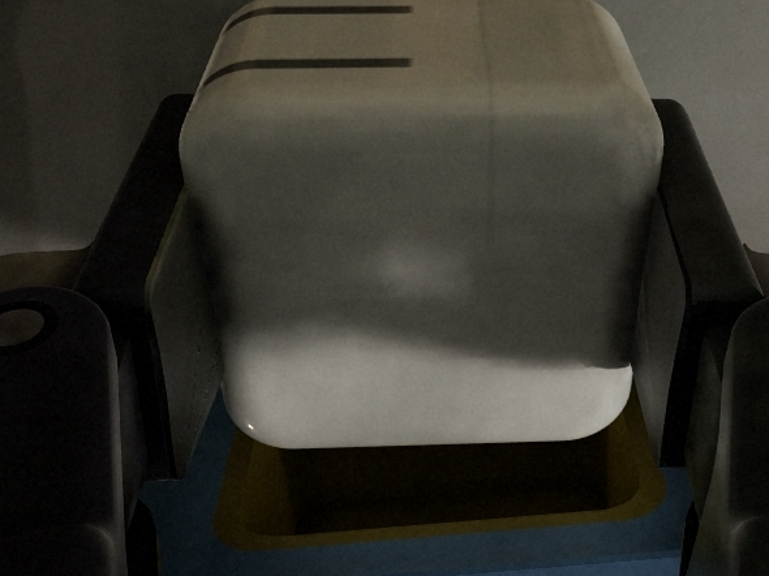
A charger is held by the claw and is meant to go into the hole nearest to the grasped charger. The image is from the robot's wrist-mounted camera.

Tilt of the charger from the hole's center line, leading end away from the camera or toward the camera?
Away
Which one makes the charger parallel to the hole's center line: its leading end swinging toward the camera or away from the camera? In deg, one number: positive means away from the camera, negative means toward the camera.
-4
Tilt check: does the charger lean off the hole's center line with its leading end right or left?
Left
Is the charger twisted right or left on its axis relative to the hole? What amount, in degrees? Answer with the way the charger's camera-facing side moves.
0°
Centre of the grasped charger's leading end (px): [429, 373]
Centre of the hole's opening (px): [438, 430]
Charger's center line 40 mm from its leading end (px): [423, 78]
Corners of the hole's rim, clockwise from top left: [269, 368], [603, 341], [647, 506], [232, 540]
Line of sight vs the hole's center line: 48°
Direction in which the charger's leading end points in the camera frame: [-0.01, 0.83, 0.55]
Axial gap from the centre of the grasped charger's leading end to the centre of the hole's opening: 0.009 m
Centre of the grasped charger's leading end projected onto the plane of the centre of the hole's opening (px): [435, 429]
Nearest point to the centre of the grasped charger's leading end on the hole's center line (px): [432, 374]
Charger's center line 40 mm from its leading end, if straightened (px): [396, 67]
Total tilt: 6°
